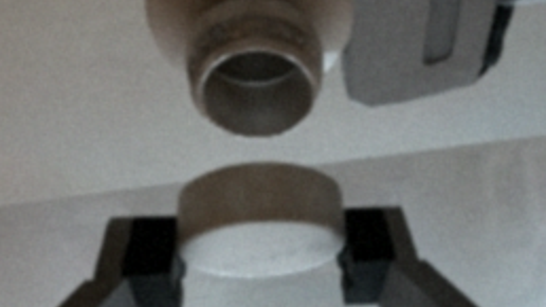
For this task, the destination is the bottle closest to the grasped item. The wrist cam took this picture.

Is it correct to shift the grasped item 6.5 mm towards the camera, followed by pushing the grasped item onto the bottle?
Not yet. Swing the grasped item's tail end 12° towards the camera, pivoting on its leading end. Then make that move, and guide it straight on.
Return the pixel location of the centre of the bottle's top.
(258, 97)
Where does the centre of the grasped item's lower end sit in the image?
(262, 201)
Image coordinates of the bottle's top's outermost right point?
(318, 95)
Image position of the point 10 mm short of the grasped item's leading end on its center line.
(263, 240)
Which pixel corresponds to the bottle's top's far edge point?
(260, 140)
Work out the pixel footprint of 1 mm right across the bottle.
3.7
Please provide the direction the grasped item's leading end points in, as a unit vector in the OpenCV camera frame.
[-0.10, -0.86, 0.50]
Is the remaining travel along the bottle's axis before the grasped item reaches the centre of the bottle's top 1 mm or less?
No
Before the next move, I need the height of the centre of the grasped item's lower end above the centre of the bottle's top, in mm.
30.5 mm
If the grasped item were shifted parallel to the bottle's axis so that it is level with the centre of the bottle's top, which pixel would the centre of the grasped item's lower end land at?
(257, 115)
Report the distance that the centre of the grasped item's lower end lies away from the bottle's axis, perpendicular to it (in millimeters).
6.5 mm
